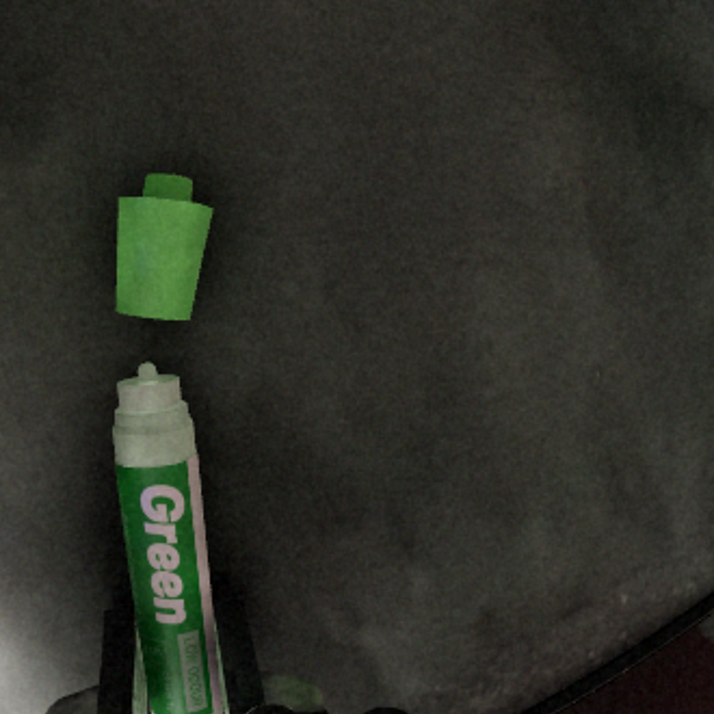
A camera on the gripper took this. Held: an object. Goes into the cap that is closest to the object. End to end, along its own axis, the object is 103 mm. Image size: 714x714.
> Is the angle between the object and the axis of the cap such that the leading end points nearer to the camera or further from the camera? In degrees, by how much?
2° further
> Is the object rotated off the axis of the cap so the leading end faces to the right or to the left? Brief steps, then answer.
Leading end at (146, 362)
50 mm back along its center line: (170, 583)
If it were straight, that would be at (126, 579)
The difference has a component of 44.4 px to the right
At about 4.42 px/mm, that's 44.4 / 4.42 = 10.0 mm
Its rear end leans asin(10.0 / 50) = 12° that way, so its leading end points to the left
Final answer: Left
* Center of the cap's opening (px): (153, 314)
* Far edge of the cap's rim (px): (153, 311)
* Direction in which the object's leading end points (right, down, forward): [-0.08, -0.98, -0.19]
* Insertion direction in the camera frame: [0.12, -0.97, -0.21]
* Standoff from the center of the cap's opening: 10.0 mm
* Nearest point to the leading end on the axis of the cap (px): (147, 363)
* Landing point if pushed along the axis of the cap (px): (151, 314)
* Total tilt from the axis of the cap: 12°
